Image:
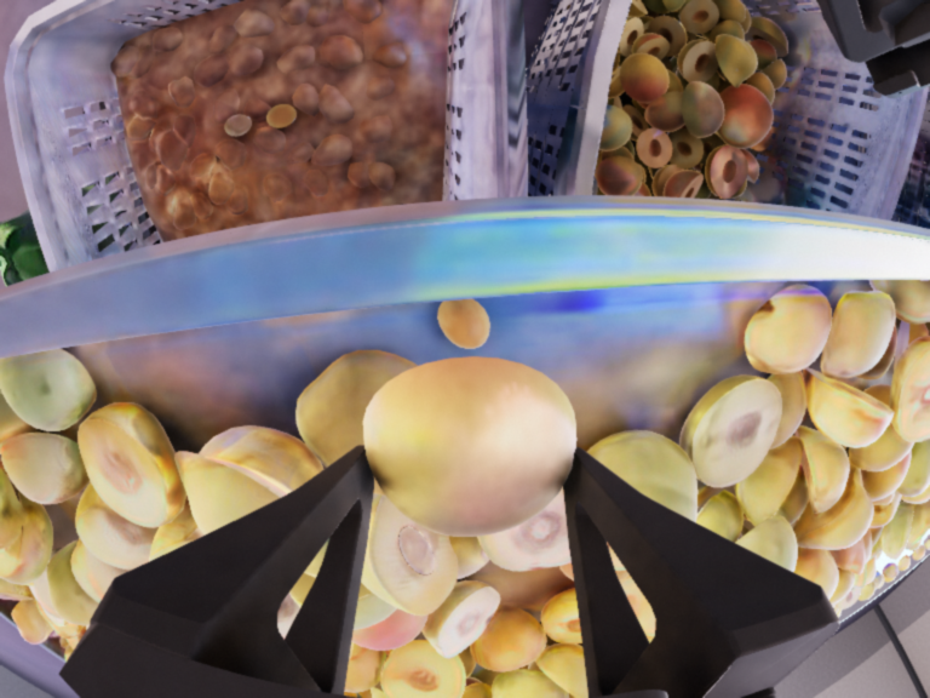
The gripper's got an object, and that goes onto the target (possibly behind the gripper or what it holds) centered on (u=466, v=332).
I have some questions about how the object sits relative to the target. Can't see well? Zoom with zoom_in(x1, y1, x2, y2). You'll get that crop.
zoom_in(240, 230, 600, 590)
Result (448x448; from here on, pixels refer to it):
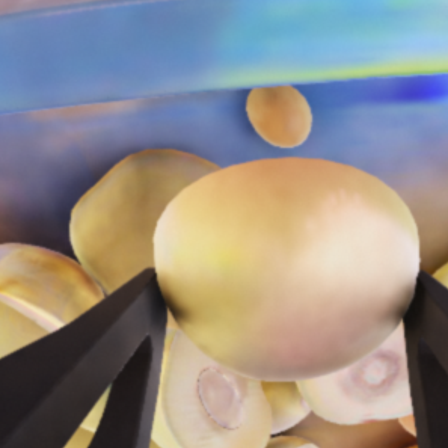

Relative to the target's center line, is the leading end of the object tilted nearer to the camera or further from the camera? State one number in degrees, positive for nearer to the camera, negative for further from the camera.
+6

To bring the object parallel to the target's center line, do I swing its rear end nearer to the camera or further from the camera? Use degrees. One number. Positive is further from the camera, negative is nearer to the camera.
-6

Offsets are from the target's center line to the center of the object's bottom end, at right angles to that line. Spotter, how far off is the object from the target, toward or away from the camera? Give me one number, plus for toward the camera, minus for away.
+1.0 mm

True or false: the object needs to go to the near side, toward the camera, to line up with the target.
False

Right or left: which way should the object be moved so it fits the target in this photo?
right

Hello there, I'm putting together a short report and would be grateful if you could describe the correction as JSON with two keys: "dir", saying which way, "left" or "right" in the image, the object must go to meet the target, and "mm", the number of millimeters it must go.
{"dir": "right", "mm": 5.2}

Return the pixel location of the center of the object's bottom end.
x=287, y=256

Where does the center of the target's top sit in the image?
x=282, y=127

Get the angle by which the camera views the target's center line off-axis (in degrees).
31°

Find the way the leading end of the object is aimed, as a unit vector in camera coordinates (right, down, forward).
[0.01, -0.64, 0.77]

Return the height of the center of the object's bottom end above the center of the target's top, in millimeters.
53.3 mm

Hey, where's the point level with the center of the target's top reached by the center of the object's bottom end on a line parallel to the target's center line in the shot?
x=264, y=128

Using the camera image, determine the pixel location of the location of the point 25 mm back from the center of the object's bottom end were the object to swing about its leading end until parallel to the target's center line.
x=305, y=351

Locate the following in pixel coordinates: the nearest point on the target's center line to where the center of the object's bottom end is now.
x=312, y=254

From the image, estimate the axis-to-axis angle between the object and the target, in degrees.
10°
